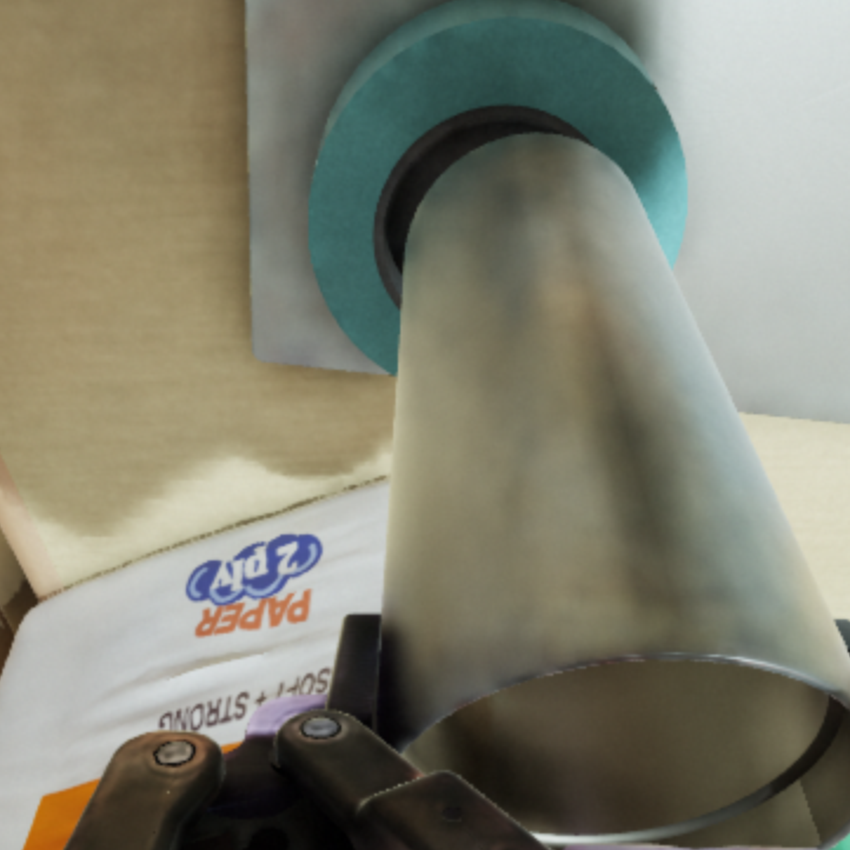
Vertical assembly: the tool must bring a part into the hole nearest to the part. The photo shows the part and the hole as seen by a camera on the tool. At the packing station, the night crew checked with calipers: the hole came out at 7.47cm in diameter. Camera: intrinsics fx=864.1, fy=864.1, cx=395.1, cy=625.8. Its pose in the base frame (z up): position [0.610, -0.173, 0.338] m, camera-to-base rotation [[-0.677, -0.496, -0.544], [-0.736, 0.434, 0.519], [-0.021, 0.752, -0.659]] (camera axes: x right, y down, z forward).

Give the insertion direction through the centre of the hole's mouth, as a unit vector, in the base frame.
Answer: [0.00, 0.00, -1.00]

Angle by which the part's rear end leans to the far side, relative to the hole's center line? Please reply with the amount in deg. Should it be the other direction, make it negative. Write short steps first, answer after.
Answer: Leading end at x=523, y=259
50 mm back along its center line: x=538, y=346
If it were straight, that would be at x=537, y=348
The difference has a component of 1.1 px to the near side
At about 3.31 px/mm, that's 1.1 / 3.31 = 0.3 mm
Its rear end leans asin(0.3 / 50) = 0° that way
So: 0

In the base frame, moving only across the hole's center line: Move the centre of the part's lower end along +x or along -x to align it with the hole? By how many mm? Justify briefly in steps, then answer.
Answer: Move right ≈ -8.1 mm, along [-0.49, -0.87, 0.00]
Move to the far side ≈ 5.8 mm, along [-0.87, 0.49, 0.00]
x: -8.1 × -0.49 + 5.8 × -0.87 = -1.1 mm
So: -x, 1.1 mm

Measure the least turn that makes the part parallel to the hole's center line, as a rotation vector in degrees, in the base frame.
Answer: [0, 0, 0]

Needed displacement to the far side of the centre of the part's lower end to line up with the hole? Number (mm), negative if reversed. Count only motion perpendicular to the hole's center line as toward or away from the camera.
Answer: 5.8

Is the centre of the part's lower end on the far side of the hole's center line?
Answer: No

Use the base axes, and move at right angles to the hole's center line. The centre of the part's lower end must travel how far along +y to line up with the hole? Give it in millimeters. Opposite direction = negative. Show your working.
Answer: Move right ≈ -8.1 mm, along [-0.49, -0.87, 0.00]
Move to the far side ≈ 5.8 mm, along [-0.87, 0.49, 0.00]
y: -8.1 × -0.87 + 5.8 × 0.49 = 9.9 mm
So: 9.9

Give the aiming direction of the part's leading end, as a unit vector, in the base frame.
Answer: [0.00, 0.01, -1.00]

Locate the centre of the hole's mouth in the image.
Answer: x=494, y=240

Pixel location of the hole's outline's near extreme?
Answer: x=476, y=120

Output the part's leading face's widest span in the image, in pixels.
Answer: 247 px

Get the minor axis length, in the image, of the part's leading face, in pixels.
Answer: 223 px

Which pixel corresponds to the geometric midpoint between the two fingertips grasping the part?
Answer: x=582, y=635

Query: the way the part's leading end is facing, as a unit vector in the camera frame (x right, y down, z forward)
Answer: [0.02, -0.75, 0.66]

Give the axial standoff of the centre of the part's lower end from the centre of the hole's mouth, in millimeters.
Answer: 29.5 mm

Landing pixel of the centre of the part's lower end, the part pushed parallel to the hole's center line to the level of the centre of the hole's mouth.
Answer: x=516, y=217
